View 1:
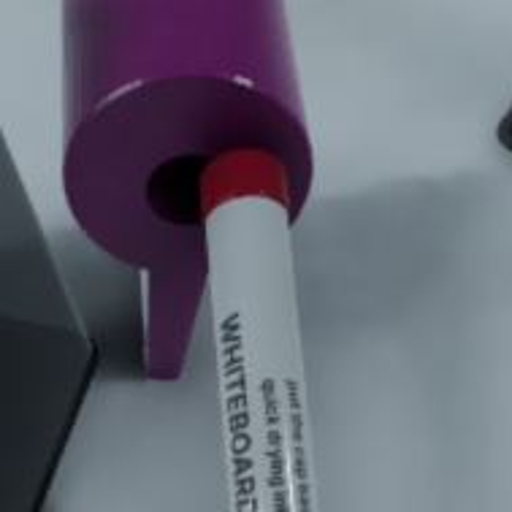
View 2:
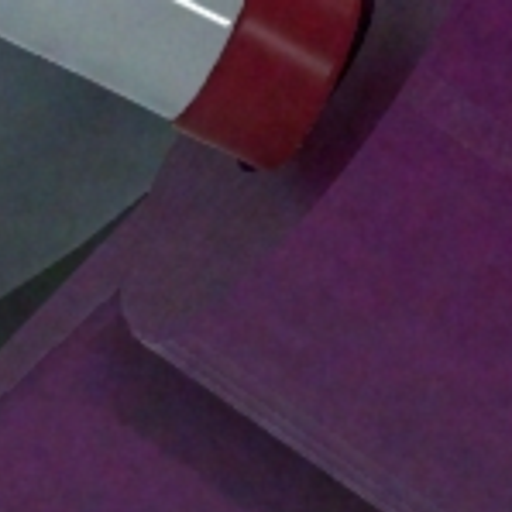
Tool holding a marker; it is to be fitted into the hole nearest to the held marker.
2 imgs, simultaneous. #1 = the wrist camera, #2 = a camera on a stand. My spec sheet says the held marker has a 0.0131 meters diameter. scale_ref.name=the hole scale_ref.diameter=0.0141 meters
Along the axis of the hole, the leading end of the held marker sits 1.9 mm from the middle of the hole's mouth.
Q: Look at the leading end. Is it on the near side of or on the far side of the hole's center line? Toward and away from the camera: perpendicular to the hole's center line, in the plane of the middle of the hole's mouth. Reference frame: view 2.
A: near side
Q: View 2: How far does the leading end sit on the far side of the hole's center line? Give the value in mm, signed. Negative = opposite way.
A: -9.0
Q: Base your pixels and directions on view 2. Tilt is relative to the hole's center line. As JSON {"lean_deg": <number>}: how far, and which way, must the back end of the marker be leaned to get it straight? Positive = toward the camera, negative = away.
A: {"lean_deg": 5}
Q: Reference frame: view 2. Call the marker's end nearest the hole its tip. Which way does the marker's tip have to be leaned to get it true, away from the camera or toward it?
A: Away
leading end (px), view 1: (241, 177)
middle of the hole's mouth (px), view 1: (189, 192)
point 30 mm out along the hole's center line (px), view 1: (204, 354)
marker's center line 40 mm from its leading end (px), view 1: (266, 430)
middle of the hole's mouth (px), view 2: (305, 80)
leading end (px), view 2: (316, 81)
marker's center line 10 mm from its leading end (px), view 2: (175, 12)
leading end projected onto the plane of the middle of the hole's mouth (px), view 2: (340, 98)
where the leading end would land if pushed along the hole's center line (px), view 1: (240, 167)
